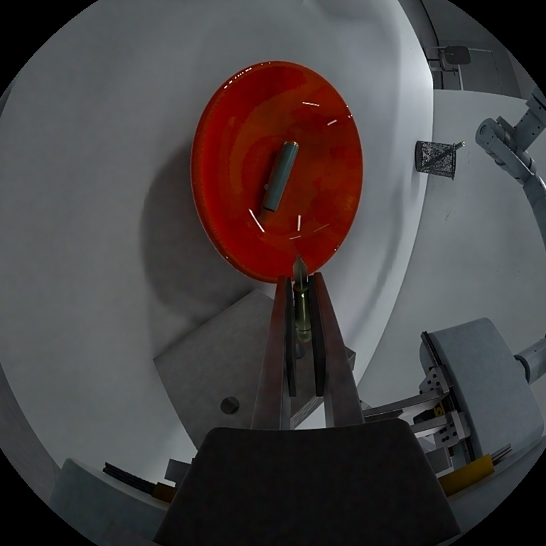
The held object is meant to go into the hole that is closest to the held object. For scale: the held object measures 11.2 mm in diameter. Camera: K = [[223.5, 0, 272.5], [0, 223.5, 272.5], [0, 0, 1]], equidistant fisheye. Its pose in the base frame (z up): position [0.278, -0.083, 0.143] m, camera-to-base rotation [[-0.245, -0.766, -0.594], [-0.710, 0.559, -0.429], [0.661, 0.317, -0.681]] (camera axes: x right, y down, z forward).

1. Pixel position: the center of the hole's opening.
(297, 351)
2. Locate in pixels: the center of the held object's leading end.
(304, 337)
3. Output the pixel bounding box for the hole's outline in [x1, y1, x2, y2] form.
[287, 343, 306, 359]
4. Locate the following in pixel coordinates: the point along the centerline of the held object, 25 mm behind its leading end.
(303, 308)
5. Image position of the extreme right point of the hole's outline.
(306, 349)
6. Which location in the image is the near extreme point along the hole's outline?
(298, 359)
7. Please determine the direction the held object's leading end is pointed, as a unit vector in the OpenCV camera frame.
[0.14, 0.81, 0.57]
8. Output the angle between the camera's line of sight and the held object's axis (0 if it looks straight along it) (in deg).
38
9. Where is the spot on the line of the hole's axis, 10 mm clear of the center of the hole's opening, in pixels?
(294, 342)
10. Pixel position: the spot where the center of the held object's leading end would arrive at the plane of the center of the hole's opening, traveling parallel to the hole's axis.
(306, 344)
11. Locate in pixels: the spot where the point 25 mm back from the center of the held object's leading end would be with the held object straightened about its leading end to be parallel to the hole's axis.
(299, 309)
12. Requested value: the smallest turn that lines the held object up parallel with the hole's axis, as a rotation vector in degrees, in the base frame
[0, 3, 3]
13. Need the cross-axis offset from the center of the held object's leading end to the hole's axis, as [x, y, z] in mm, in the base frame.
[0.4, 7.6, -0.9]
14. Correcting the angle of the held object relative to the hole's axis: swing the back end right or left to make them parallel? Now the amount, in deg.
4 degrees left
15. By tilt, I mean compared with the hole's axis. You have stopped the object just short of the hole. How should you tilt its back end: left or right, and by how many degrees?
Left, 4°
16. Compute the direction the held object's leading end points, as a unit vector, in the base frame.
[-0.99, 0.11, -0.04]
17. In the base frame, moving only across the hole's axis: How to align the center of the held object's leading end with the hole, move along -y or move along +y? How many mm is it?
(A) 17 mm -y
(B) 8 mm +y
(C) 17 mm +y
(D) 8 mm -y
B
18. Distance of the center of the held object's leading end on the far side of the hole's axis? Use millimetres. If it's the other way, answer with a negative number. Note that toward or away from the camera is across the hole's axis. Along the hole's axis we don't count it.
4
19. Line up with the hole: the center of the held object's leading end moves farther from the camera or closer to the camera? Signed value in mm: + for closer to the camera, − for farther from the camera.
4
